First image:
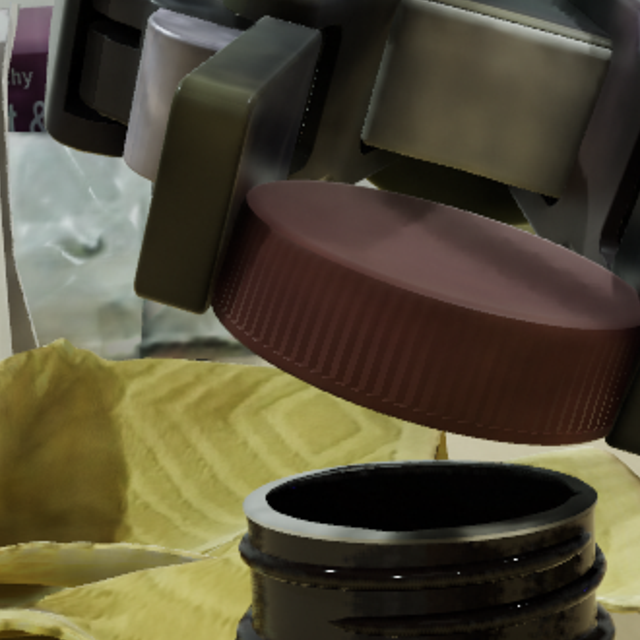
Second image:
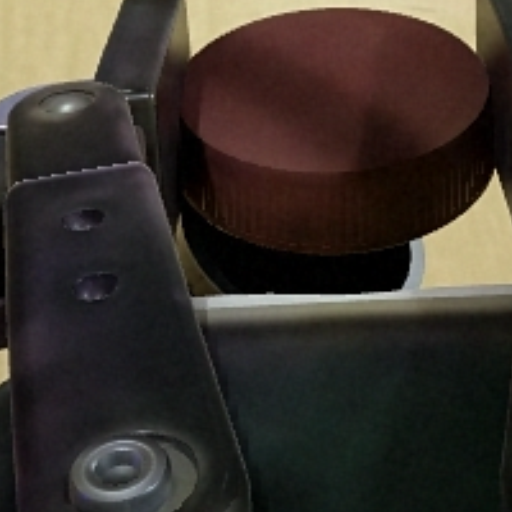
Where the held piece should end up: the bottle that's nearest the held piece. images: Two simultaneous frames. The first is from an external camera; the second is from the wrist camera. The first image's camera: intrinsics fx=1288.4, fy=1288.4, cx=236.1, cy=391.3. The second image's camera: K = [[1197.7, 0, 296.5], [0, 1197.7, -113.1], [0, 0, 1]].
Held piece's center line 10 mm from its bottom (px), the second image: (331, 84)
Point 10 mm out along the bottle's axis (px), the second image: (326, 174)
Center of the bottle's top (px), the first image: (416, 492)
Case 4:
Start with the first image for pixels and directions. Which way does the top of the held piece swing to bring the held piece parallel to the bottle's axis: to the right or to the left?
Left
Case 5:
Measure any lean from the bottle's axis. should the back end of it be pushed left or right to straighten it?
left
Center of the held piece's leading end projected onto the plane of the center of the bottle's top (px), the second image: (302, 224)
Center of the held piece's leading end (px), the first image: (414, 348)
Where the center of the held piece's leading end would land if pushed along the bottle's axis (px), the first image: (420, 492)
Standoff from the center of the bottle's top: 14 mm
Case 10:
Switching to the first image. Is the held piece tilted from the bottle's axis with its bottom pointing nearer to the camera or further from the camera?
Further
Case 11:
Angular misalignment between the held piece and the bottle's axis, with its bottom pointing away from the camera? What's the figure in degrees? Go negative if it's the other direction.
12
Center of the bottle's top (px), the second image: (304, 224)
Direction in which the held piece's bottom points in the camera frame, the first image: [-0.24, 0.90, 0.36]
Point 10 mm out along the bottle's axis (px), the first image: (413, 393)
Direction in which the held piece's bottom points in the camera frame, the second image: [0.05, 0.93, 0.37]
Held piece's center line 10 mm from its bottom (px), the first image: (445, 253)
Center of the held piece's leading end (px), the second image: (334, 150)
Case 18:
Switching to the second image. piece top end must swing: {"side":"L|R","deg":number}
{"side":"R","deg":22}
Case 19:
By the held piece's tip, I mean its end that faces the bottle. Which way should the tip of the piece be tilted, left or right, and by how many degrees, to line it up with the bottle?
Left, 22 degrees
